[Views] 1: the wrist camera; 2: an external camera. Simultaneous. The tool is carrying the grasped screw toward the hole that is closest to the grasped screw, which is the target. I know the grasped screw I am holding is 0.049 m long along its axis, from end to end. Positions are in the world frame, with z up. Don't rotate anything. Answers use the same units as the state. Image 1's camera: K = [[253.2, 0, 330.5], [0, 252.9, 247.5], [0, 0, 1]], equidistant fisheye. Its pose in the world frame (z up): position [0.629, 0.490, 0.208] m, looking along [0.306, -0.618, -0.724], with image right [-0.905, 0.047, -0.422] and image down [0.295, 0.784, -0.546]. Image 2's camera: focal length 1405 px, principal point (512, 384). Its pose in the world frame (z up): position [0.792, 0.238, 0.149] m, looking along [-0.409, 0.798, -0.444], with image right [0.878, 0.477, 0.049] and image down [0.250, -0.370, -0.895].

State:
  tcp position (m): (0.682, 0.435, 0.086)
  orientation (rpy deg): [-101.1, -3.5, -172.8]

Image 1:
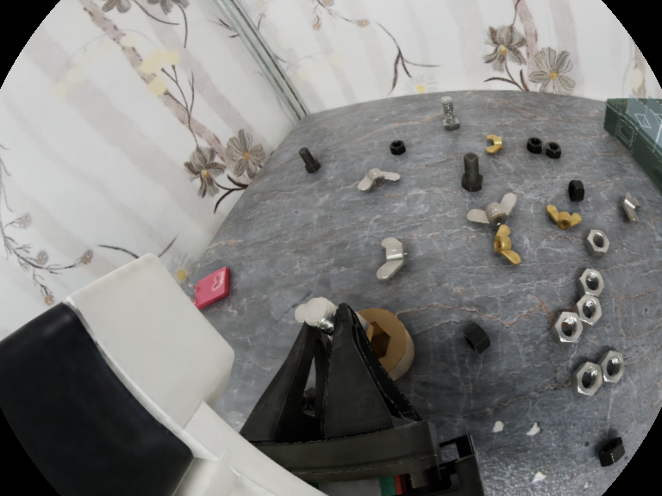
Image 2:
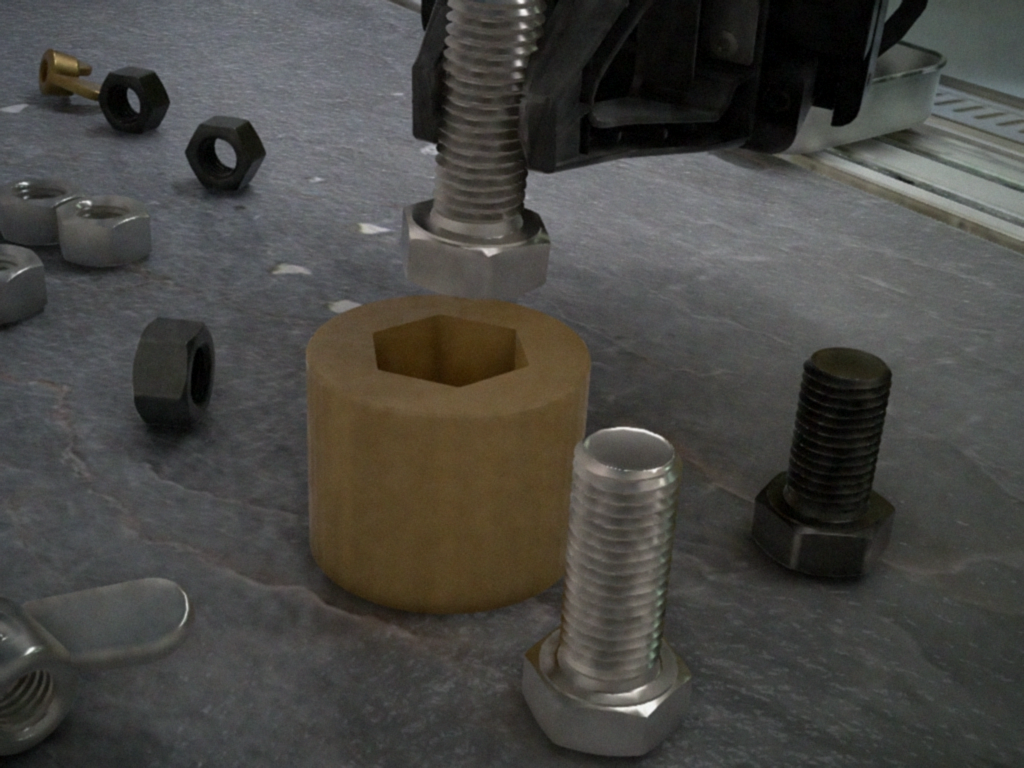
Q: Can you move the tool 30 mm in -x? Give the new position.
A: (0.652, 0.435, 0.086)

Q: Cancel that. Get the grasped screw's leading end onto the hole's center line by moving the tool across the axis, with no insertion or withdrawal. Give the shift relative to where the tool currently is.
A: (-0.005, 0.001, 0.000)
